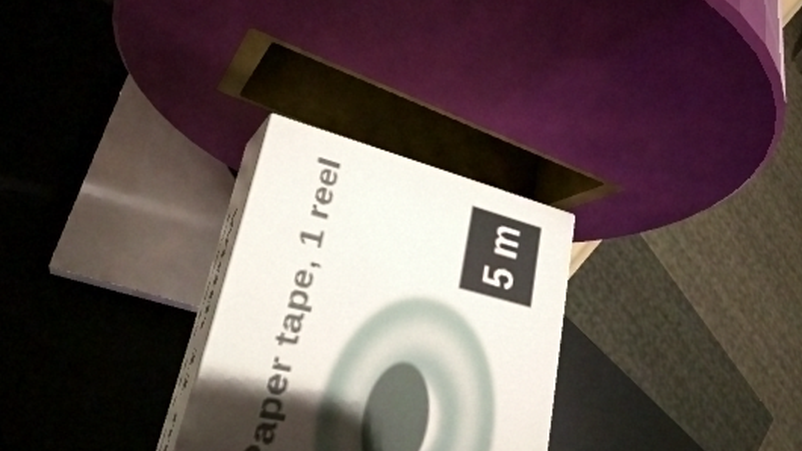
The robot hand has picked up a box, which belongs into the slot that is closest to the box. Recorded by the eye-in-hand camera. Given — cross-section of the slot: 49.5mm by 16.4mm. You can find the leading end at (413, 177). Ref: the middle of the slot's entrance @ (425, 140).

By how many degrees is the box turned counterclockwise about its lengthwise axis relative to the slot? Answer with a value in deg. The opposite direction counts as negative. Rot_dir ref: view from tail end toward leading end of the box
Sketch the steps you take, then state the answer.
Across its leading end, its midline runs from (258, 124) to (545, 222)
Matched to the slot, that would run from (259, 122) to (542, 222)
So it's rolled about 2° counterclockwise
Answer: +2
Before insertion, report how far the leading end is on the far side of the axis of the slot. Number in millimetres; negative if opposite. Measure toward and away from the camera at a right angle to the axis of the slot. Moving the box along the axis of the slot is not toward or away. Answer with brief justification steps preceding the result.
Leading end at (413, 177), slot at (425, 140)
Gap along the axis ≈ 1.5 mm
Pushed straight in, it lands at (415, 168)
Its miss has a component of 29.4 px to the far side
Scale that way ≈ 2.94 px/mm
Offset = 29.4 / 2.94 = 10.0 mm
Answer: +10.0
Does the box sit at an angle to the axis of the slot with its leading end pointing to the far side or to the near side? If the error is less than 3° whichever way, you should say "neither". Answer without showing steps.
near side
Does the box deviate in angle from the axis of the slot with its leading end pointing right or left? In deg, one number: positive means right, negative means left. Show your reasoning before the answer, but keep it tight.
Leading end at (413, 177)
30 mm back along its center line: (373, 380)
If it were straight, that would be at (373, 379)
The difference has a component of 0.3 px left
At about 7.4 px/mm, that's 0.3 / 7.4 = 0.0 mm
Its tail end leans asin(0.0 / 30) = 0° that way
Answer: 0
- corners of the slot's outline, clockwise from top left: (271, 39), (605, 184), (531, 210), (238, 95)
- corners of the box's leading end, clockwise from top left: (271, 106), (576, 213), (517, 229), (247, 139)
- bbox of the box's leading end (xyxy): [247, 106, 576, 229]
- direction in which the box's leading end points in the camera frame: [0.20, -0.93, 0.30]
